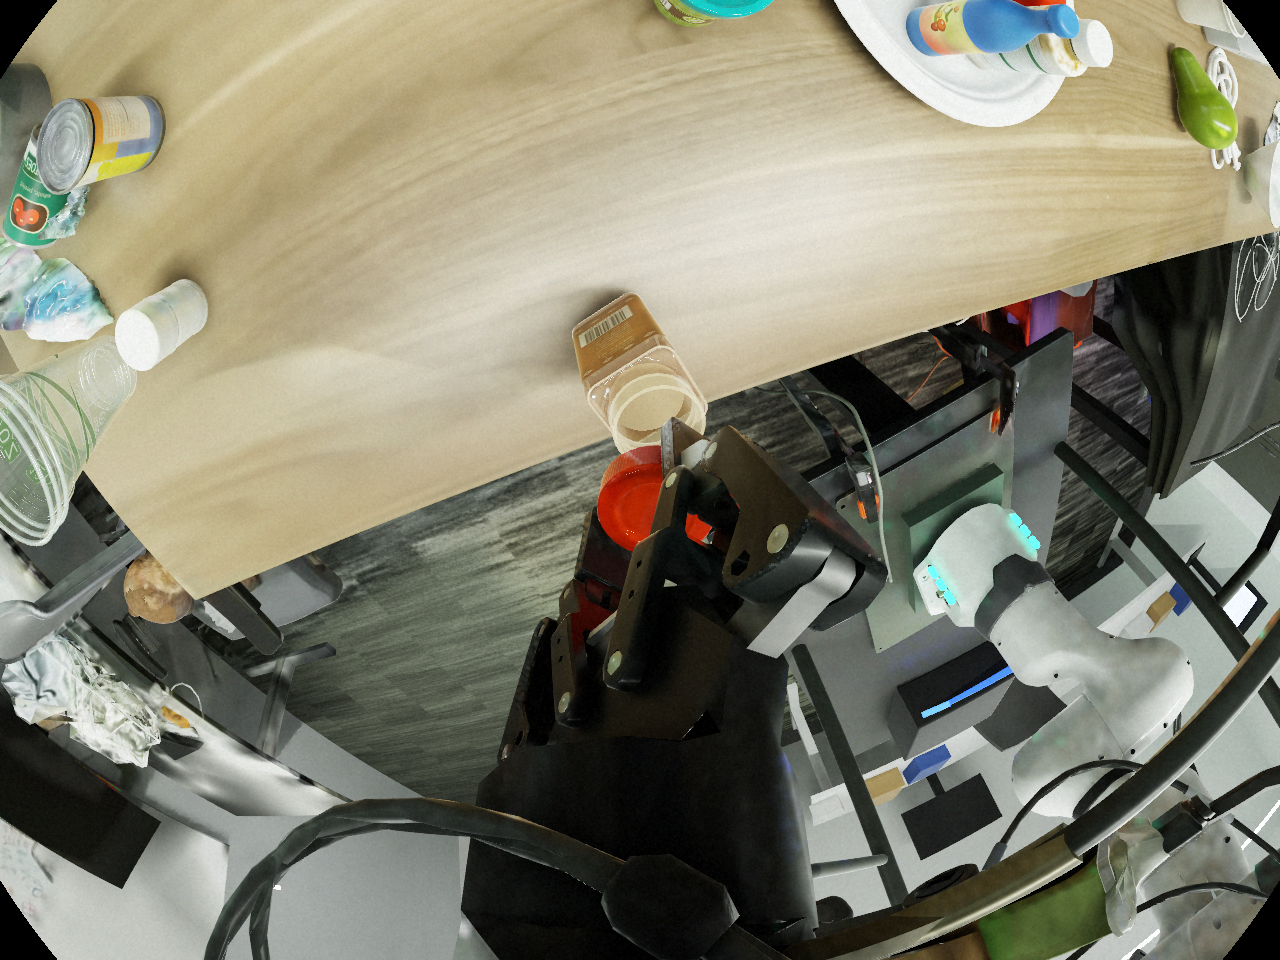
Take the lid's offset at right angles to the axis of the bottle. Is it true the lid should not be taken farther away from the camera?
Yes
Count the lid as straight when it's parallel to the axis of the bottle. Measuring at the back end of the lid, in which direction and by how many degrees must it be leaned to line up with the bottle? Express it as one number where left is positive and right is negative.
-12°
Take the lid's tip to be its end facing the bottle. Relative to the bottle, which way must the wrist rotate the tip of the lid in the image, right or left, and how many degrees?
Left, 12 degrees
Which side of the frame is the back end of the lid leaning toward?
Left
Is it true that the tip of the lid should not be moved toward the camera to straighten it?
No
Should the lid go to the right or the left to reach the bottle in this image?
The right
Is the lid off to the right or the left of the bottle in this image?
The left
